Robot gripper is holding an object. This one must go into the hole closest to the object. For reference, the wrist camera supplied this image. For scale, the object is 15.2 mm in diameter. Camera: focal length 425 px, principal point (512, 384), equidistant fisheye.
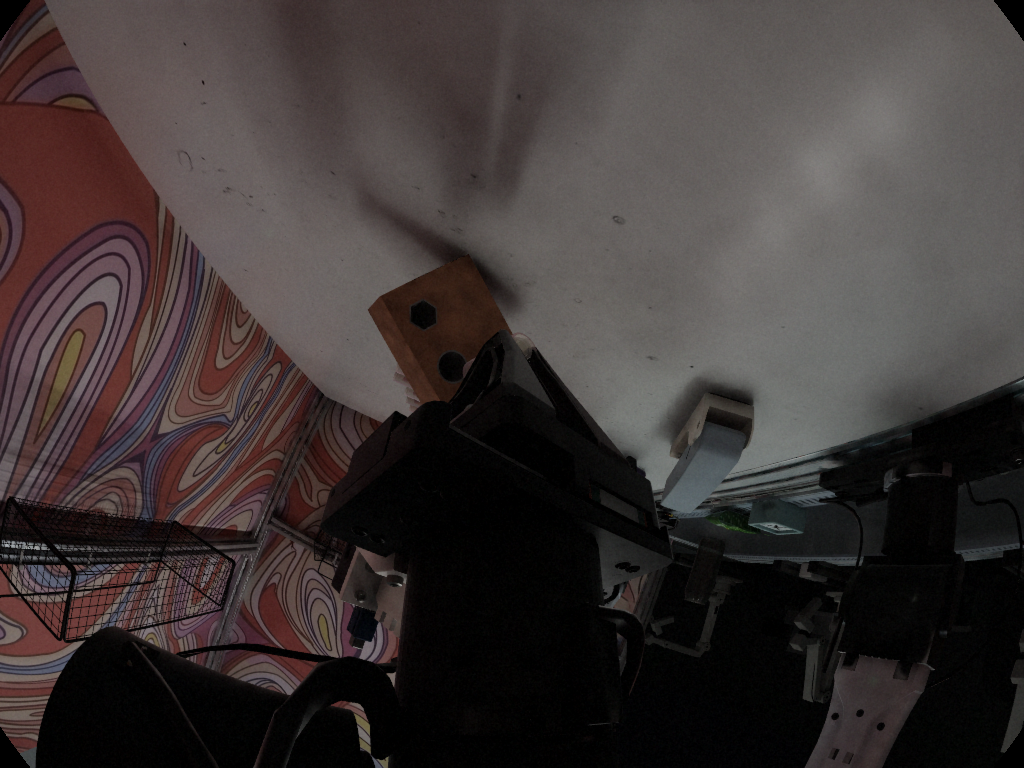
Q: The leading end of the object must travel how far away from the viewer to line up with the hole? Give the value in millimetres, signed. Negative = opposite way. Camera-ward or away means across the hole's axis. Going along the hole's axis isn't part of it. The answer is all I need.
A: 4.7

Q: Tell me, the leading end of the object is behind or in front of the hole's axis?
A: In front

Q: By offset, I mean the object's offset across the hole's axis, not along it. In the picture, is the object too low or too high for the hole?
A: It's too low in the picture.

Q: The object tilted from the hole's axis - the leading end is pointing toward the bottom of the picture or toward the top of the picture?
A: Down

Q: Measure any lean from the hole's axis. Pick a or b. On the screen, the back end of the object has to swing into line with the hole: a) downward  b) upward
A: a

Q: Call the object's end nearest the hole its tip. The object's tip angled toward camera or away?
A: toward

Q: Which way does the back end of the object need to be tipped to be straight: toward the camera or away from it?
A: The back end needs to be tipped toward the camera.
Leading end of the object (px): (475, 375)
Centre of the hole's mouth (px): (452, 366)
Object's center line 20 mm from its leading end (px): (500, 361)
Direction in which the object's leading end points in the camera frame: [-0.65, 0.31, 0.70]
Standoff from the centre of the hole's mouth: 31.0 mm
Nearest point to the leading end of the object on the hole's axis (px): (478, 358)
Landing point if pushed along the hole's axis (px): (449, 382)
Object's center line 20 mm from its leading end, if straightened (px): (495, 370)
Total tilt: 16°
